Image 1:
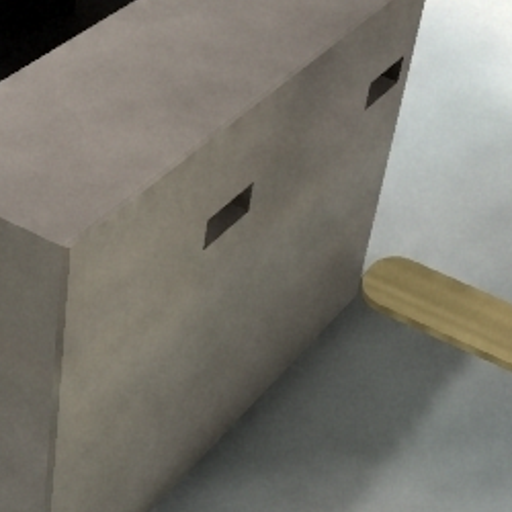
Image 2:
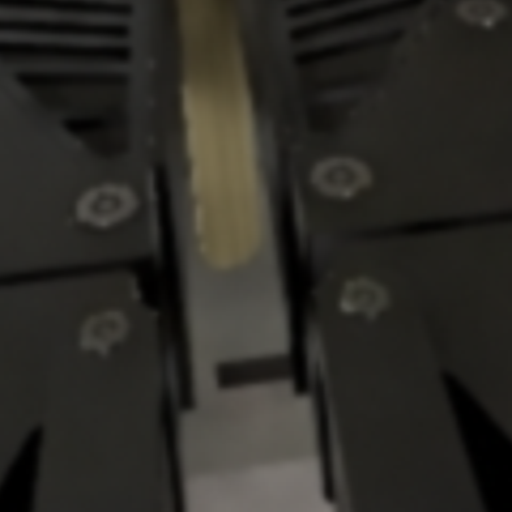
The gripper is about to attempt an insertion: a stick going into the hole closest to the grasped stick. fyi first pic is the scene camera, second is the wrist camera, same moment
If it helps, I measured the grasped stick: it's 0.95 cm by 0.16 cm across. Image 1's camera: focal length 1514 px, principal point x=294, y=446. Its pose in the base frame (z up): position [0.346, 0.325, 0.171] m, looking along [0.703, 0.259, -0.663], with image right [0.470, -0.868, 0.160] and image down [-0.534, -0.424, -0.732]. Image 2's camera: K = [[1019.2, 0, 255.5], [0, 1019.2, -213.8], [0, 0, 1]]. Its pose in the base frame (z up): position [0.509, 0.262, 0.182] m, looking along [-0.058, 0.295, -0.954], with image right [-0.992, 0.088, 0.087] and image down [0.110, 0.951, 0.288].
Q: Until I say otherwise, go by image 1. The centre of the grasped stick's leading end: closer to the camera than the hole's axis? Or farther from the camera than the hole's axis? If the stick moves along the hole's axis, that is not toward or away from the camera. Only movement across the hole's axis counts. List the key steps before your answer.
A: Image 1: leading end at x=367, y=273, hole at x=228, y=215
Image 2: leading end at x=232, y=262, hole at x=255, y=370
Let g be the gap along the axis, d the offset away from image 1's camera, and s the offset downward in image 1
s ≈ -0.6 mm
In image 1 it looks 20.8 mm out along the axis: 0.93 g + 0.36 d = 20.8
In image 2 it looks -1.6 mm across the axis (right is positive): -0.8 d + 0.6 s = -1.6
Solving: g = 21.8 mm, d = 1.6 mm
=> Farther
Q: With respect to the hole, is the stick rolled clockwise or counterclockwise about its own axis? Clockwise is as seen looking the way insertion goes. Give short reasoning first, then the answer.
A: Across its leading end, its midline runs from x=354, y=290 to x=379, y=256
Matched to the hole, that would run from x=355, y=285 to x=379, y=261
So it's rolled about 14° counterclockwise
=> Counterclockwise
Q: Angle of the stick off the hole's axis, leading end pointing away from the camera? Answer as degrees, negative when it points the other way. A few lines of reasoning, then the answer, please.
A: Leading end at x=367, y=273
10 mm back along its center line: x=431, y=301
If it were straight, that would be at x=431, y=301
The difference has a component of 0.3 px closer to the camera
At about 1.6 px/mm, that's 0.3 / 1.6 = 0.2 mm
Its tail end leans asin(0.2 / 10) = 1° that way, so its leading end points farther from the camera
=> 1
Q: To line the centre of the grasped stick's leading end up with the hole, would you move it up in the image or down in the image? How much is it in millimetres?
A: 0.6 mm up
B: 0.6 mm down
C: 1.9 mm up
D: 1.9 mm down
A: B
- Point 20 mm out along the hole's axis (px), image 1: x=352, y=271
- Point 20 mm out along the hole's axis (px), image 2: x=243, y=271
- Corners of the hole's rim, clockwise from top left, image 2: x=214, y=363, x=292, y=352, x=296, y=378, x=216, y=389
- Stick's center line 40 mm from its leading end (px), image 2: x=211, y=40
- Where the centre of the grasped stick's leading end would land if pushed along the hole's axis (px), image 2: x=245, y=370
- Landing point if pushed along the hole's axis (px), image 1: x=233, y=213
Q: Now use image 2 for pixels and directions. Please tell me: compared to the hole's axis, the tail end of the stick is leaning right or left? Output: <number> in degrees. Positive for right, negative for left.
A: 1
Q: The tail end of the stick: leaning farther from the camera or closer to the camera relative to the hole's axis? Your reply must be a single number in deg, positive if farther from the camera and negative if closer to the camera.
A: -1
